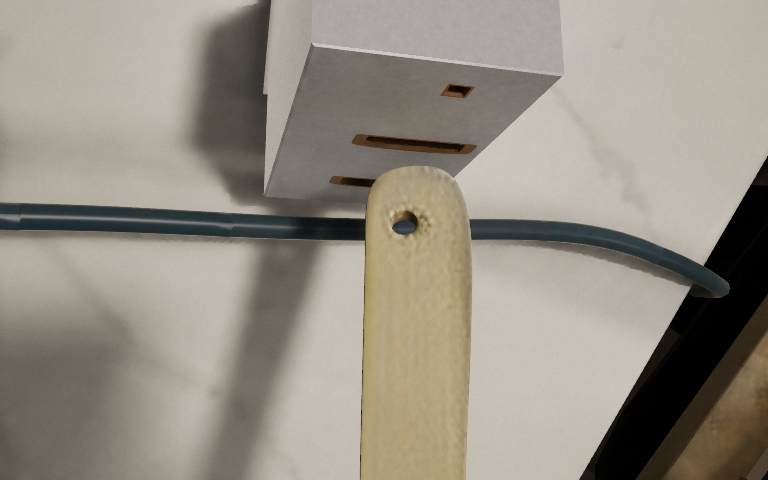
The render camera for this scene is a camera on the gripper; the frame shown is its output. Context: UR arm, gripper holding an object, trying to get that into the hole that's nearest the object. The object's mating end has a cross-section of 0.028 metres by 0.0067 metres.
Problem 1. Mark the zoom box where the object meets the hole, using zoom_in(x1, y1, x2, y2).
zoom_in(200, 10, 670, 480)
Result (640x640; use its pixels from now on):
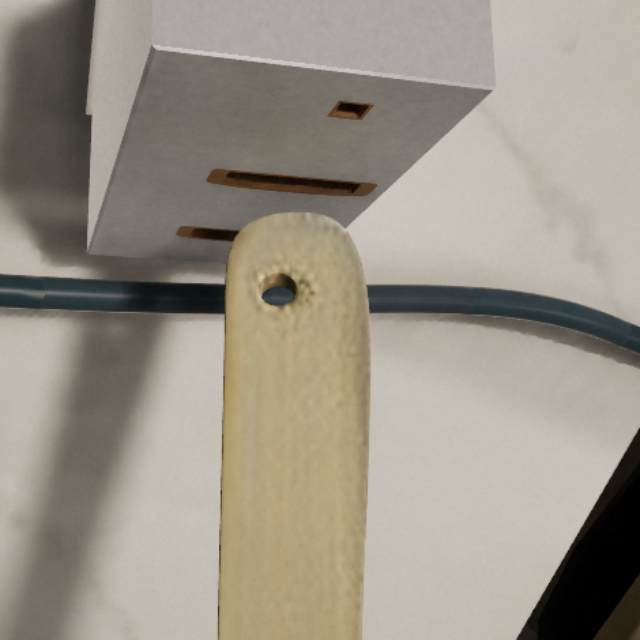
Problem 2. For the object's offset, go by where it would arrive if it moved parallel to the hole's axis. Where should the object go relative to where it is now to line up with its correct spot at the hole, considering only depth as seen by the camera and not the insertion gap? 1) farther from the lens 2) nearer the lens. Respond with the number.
1
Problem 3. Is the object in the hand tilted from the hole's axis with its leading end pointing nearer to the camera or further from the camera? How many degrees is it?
Further, 12°
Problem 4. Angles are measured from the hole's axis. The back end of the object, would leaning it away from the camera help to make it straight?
Yes
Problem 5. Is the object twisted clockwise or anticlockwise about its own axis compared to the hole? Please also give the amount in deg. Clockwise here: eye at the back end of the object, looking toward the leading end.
Anticlockwise, 16°
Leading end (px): [294, 217]
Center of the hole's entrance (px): [291, 184]
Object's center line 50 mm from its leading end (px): [296, 452]
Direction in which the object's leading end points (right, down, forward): [0.01, -0.90, 0.44]
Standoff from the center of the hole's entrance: 8.2 mm
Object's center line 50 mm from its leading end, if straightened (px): [297, 463]
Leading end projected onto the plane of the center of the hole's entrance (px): [293, 179]
